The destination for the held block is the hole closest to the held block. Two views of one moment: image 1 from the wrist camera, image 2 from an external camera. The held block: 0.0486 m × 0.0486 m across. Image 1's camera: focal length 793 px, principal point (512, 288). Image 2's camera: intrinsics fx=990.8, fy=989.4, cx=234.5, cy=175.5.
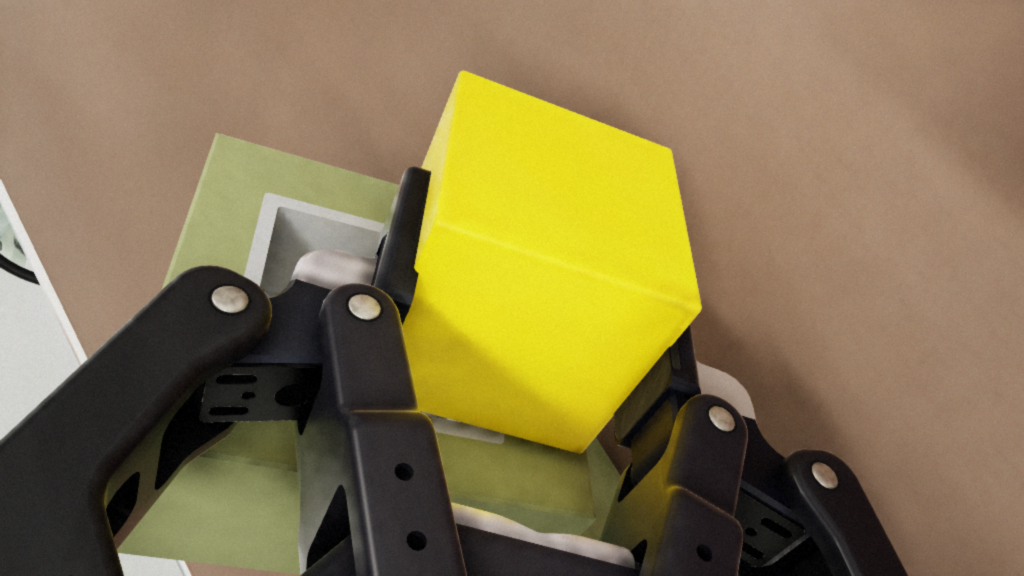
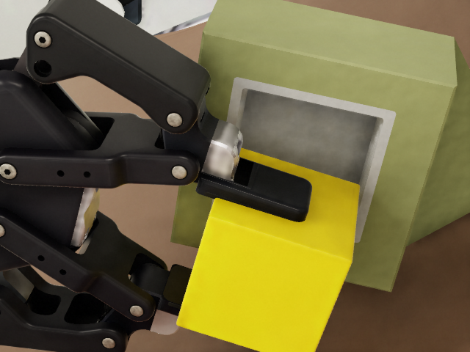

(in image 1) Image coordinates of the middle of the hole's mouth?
(377, 310)

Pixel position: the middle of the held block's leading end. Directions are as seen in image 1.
(481, 339)

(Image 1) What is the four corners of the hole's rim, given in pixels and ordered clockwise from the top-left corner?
(278, 205), (481, 259), (488, 427), (238, 379)

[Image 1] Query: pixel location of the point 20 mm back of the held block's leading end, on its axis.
(515, 280)

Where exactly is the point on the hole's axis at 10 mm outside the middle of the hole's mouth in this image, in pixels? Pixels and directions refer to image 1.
(390, 280)

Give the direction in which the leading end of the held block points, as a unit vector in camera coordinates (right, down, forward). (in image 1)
[-0.38, 0.66, 0.65]

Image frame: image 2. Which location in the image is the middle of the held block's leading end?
(278, 216)

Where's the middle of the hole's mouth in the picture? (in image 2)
(299, 163)

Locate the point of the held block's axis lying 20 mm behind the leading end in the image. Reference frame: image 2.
(271, 246)

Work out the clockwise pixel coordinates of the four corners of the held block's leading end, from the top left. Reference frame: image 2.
(233, 143), (360, 184), (320, 284), (201, 247)

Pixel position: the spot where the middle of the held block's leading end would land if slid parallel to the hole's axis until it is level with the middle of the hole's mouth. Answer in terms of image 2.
(279, 214)

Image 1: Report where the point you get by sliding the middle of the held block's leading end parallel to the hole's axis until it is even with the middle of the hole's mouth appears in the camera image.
(478, 344)

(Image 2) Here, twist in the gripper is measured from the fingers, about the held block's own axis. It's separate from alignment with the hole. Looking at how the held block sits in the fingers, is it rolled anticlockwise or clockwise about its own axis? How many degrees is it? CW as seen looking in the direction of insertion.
anticlockwise, 1°

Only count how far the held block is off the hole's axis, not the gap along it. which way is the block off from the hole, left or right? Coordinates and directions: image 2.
left

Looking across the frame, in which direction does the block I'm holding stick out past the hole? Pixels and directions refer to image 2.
To the left.

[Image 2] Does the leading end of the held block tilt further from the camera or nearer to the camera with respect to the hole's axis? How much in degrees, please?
further, 1°

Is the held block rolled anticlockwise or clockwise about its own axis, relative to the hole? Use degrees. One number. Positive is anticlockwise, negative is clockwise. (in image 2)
-6

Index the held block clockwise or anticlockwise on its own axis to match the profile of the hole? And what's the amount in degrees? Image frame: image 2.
anticlockwise, 6°

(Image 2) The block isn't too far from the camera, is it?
Yes, it is.

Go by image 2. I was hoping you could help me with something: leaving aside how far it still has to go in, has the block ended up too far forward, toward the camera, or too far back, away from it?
back

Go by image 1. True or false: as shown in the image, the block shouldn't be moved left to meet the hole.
False

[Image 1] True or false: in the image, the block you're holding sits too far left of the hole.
False
